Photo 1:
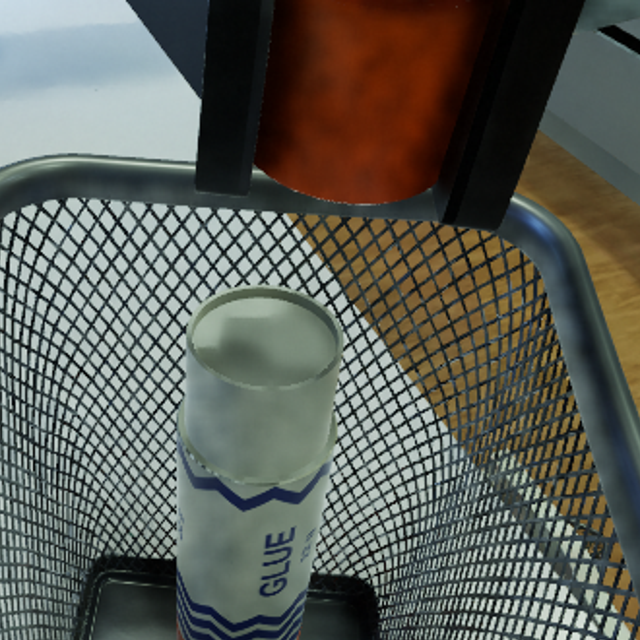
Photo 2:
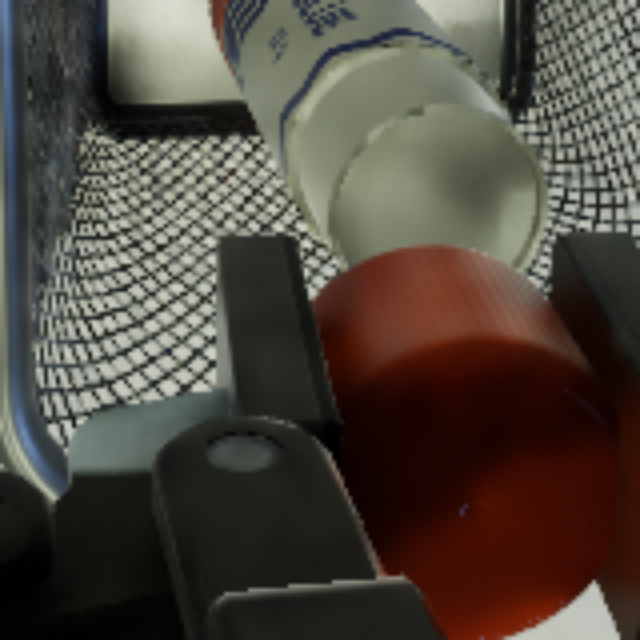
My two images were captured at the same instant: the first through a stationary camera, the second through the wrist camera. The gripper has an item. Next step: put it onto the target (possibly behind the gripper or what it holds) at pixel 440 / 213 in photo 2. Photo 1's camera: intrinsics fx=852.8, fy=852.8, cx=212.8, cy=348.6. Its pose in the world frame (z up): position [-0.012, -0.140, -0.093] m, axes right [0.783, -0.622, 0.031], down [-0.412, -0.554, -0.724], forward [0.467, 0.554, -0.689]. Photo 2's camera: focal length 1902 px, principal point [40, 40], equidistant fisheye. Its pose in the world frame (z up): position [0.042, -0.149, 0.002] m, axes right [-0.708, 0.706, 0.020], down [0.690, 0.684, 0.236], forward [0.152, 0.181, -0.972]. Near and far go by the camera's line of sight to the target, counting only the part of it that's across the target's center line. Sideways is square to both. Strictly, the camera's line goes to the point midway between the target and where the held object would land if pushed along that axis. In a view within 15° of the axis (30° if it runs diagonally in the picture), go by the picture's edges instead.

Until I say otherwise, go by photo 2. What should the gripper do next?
Tilt the item's rear end 4 deg away from the viewer, pivoting on its leading end. Move the item 9.8 mm to the right and 1.5 mm toward the viewer. Then guide it straight on.
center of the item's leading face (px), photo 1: [342, 142]
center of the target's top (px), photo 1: [265, 333]
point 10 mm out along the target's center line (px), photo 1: [270, 281]
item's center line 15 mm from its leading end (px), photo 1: [365, 32]
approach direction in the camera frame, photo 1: [-0.03, 0.72, 0.69]
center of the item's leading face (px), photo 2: [423, 388]
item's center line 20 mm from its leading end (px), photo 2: [463, 480]
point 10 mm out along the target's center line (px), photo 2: [462, 246]
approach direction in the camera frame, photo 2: [-0.02, -0.24, 0.97]
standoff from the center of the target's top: 28.9 mm
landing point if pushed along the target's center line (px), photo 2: [365, 274]
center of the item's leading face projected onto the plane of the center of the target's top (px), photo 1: [316, 310]
